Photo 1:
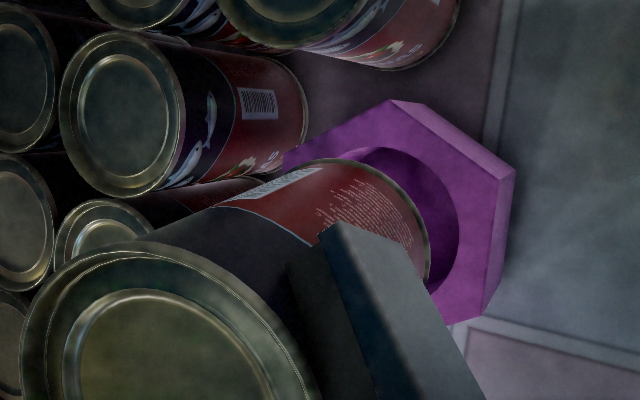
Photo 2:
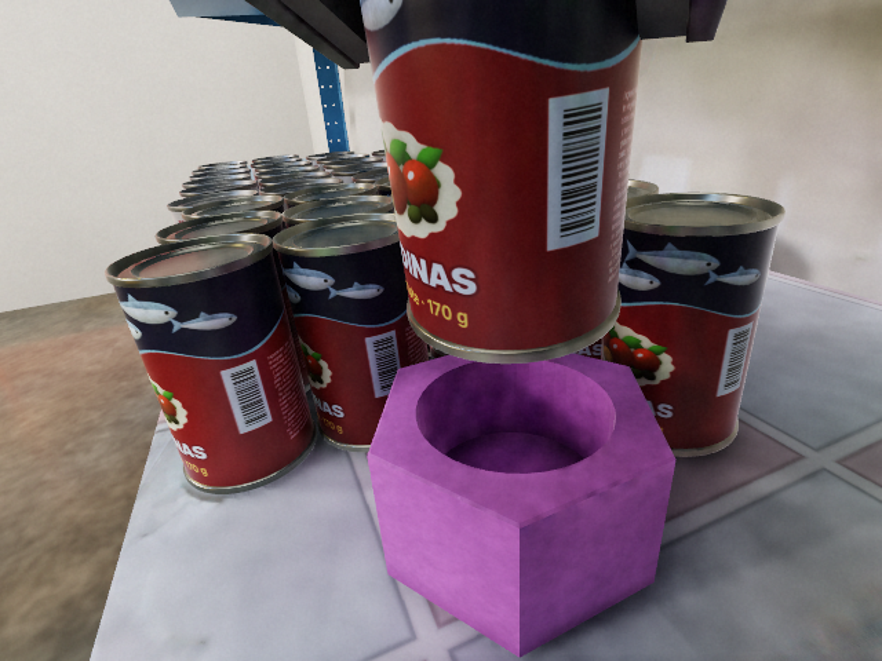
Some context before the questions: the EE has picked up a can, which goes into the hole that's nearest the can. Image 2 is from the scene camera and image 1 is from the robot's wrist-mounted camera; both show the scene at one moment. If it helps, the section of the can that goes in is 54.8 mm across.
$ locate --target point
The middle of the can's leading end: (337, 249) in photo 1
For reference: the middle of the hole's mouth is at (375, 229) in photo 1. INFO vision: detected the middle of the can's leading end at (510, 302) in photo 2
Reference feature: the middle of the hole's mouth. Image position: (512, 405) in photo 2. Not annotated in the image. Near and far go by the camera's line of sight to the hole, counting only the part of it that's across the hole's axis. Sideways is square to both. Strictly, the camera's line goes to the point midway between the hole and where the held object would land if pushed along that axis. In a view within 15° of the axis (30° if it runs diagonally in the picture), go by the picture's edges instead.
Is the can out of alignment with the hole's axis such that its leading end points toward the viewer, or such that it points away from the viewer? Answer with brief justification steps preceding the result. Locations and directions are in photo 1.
If it were straight, the can would be seen about 27° from end-on
It's seen about 26° from end-on
Its rear end leans 27 - 26 = 1° toward the viewer, so its leading end points away from the viewer
So: Away

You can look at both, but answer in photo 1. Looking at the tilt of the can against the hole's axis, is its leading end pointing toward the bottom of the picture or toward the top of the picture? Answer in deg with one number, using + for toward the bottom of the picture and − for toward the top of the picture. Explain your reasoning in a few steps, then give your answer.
Leading end at (337, 249)
50 mm back along its center line: (263, 318)
If it were straight, that would be at (244, 295)
The difference has a component of 28.7 px toward the bottom of the picture
At about 4.7 px/mm, that's 28.7 / 4.7 = 6.1 mm
Its rear end leans asin(6.1 / 50) = 7° that way, so its leading end points toward the top of the picture
So: -7
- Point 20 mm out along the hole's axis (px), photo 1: (353, 240)
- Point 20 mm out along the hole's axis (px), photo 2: (512, 345)
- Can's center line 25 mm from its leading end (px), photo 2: (507, 211)
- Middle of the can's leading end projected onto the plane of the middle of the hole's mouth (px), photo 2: (511, 405)
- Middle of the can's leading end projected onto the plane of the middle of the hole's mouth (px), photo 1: (375, 231)
